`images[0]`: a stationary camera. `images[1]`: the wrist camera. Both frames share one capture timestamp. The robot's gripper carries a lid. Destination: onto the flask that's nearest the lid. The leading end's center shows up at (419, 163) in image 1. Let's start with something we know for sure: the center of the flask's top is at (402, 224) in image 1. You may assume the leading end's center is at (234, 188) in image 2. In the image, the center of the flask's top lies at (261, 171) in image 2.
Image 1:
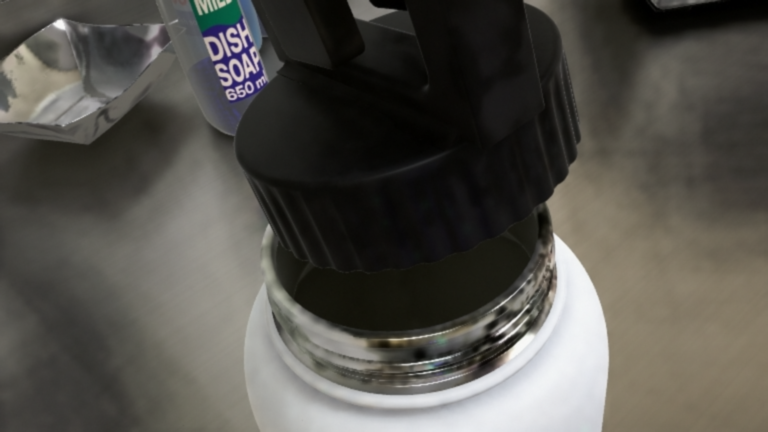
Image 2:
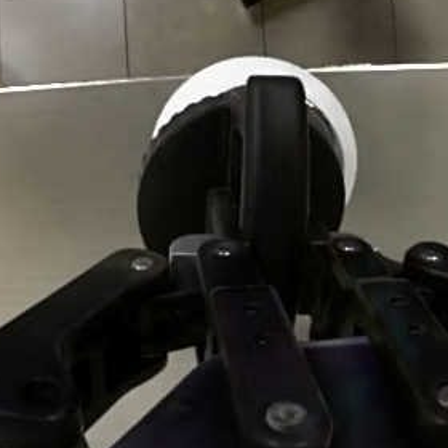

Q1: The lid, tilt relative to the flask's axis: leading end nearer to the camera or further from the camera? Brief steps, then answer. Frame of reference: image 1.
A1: If it were straight, the lid would be seen about 53° from end-on
It's seen about 57° from end-on
Its rear end leans 57 - 53 = 4° further from the camera, so its leading end points nearer to the camera
So: nearer

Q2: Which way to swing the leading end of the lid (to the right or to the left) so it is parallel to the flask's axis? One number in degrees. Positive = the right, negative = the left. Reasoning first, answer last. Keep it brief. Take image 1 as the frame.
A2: Leading end at (419, 163)
30 mm back along its center line: (371, 41)
If it were straight, that would be at (402, 37)
The difference has a component of 30.7 px to the left
At about 5.25 px/mm, that's 30.7 / 5.25 = 5.8 mm
Its rear end leans asin(5.8 / 30) = 11° that way, so its leading end points to the right
So: -11

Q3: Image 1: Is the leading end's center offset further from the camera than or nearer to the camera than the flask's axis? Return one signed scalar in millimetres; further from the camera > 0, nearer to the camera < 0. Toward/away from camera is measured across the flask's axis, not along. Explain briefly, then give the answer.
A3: Leading end at (419, 163), flask at (402, 224)
Gap along the axis ≈ 8.2 mm
Pushed straight on, it lands at (423, 192)
Its miss has a component of 28.3 px further from the camera
Scale that way ≈ 2.95 px/mm
Offset = 28.3 / 2.95 = 9.6 mm
So: +9.6
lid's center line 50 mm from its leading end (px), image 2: (264, 242)
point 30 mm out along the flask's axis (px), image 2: (269, 182)
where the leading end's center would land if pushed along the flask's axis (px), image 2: (233, 184)

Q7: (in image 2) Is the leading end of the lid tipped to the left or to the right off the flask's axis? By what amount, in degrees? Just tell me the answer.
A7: left, 7 degrees
